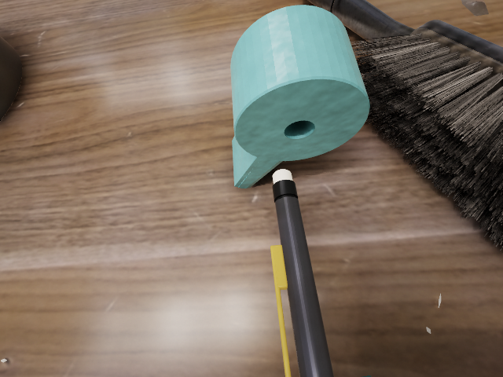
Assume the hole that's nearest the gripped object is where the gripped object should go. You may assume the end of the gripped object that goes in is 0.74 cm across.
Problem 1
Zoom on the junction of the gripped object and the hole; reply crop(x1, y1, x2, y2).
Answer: crop(210, 90, 370, 250)
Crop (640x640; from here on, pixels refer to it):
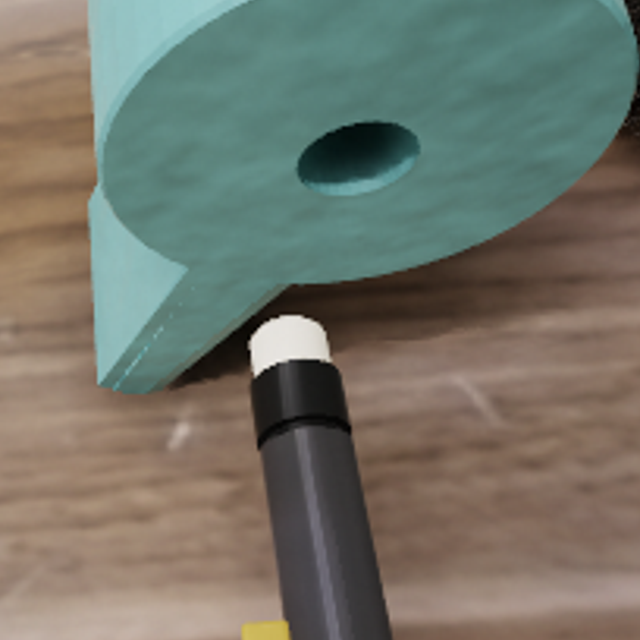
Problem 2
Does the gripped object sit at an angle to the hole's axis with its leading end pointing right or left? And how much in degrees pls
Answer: left, 2 degrees
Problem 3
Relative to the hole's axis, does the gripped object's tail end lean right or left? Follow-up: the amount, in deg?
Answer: right, 2 degrees
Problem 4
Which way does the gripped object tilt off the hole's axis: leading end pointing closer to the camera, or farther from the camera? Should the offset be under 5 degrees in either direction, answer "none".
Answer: farther
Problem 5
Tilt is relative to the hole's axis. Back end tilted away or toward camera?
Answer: toward
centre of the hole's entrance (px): (357, 160)
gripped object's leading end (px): (286, 333)
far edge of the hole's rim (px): (360, 193)
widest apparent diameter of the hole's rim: 126 px
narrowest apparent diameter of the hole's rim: 69 px
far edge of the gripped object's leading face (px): (291, 353)
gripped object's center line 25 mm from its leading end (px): (336, 630)
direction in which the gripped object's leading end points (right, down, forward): [-0.07, -0.84, 0.53]
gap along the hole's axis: 15.8 mm
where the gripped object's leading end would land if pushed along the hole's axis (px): (264, 172)
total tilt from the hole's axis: 11 degrees
